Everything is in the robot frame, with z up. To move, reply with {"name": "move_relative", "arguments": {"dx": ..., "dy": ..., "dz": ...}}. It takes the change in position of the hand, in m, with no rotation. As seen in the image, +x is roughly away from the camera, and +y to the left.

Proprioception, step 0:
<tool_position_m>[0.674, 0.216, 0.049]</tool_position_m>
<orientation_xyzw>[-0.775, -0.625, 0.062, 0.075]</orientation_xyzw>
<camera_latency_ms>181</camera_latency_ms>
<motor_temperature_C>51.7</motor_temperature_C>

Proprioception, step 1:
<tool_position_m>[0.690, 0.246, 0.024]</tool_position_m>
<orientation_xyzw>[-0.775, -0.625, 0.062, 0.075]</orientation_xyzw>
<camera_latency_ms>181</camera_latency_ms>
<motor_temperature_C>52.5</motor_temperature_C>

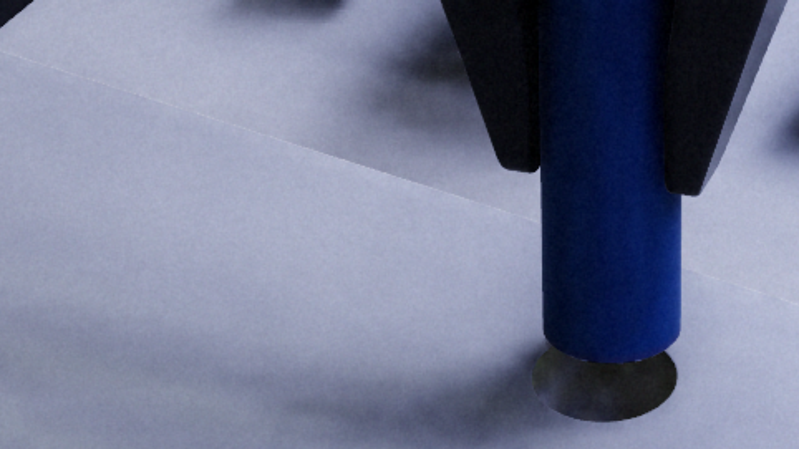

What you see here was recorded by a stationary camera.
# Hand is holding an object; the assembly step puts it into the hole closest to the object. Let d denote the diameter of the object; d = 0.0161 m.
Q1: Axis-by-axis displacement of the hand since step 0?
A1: [0.016, 0.030, -0.025]
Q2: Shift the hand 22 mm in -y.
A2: {"name": "move_relative", "arguments": {"dx": 0.000, "dy": -0.022, "dz": 0.000}}
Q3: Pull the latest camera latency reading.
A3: 181 ms
